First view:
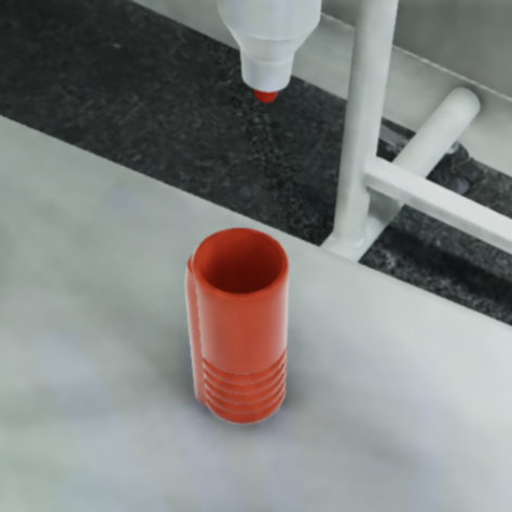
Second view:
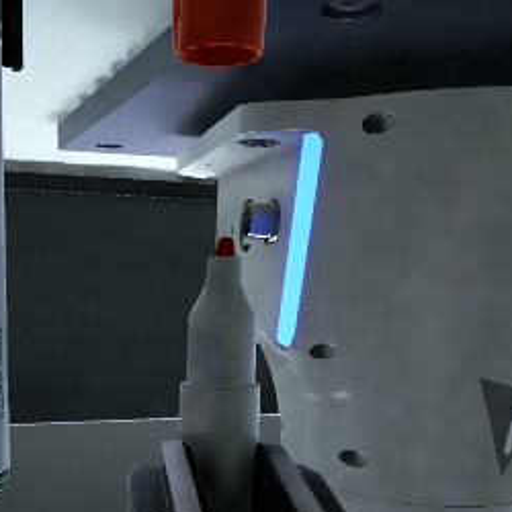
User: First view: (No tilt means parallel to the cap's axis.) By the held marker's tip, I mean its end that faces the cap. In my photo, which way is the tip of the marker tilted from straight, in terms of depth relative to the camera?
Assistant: Toward the camera

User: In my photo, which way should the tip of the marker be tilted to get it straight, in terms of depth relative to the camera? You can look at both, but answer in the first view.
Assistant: Away from the camera

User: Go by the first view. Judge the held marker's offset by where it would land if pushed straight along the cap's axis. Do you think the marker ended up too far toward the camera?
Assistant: No

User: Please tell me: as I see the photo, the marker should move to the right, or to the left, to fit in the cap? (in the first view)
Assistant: To the left

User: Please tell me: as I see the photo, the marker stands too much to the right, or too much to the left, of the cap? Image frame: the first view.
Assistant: Too much to the right

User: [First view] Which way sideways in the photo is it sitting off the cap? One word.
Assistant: right
